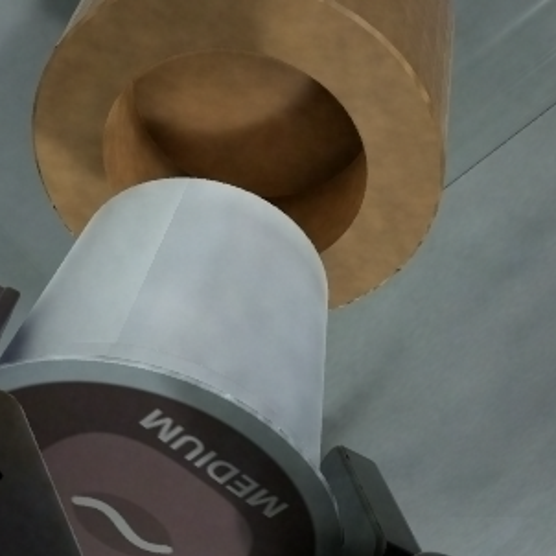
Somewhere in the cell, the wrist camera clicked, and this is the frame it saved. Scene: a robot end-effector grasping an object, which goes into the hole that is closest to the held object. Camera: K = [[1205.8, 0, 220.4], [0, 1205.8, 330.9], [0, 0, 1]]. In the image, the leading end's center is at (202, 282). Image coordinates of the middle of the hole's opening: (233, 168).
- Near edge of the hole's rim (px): (265, 54)
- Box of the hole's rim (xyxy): [102, 49, 366, 271]
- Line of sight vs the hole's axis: 36°
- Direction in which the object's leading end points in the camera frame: [0.19, -0.66, 0.72]
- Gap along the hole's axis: 23.1 mm
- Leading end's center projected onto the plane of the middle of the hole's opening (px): (229, 186)
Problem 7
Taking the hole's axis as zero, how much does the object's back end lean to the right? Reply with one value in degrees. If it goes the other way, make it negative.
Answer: -1
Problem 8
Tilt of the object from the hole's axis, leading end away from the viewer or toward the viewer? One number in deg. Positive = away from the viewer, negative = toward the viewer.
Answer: 0
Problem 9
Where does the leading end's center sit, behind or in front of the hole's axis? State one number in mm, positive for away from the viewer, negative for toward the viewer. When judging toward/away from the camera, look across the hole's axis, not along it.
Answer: 3.6
